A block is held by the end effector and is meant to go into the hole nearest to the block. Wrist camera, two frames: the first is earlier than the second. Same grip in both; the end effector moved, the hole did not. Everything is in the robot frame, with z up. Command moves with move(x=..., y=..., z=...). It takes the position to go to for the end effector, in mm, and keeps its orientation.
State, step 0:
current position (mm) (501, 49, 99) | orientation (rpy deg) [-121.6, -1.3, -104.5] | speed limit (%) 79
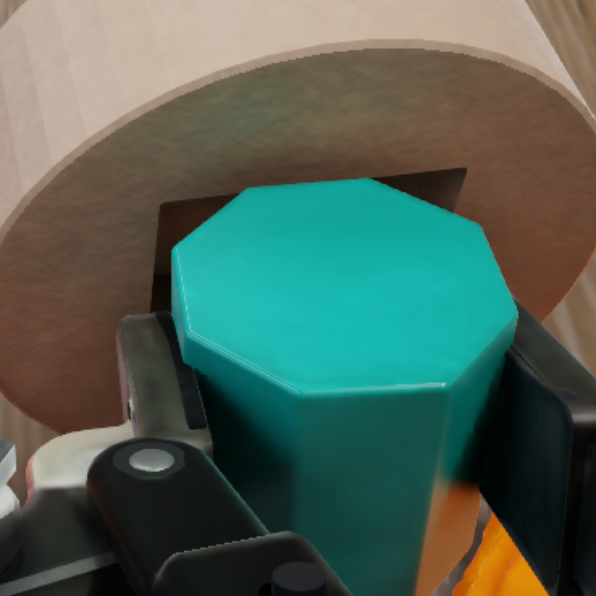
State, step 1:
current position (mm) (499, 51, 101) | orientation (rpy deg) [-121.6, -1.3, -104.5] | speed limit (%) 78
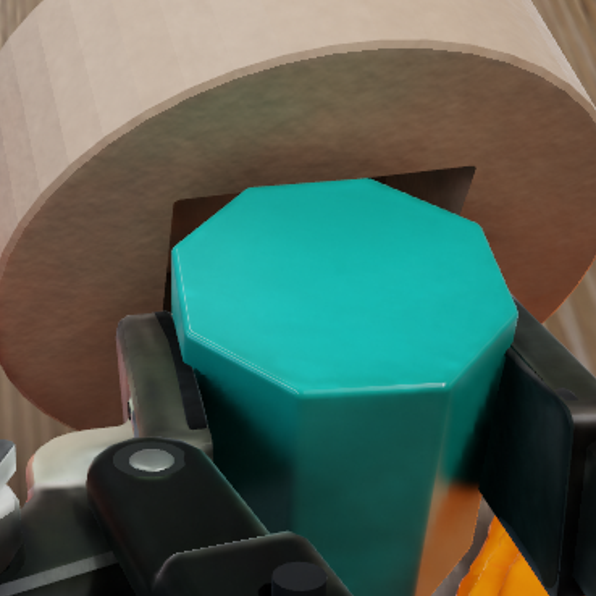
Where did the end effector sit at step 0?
(501, 49, 99)
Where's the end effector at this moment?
(499, 51, 101)
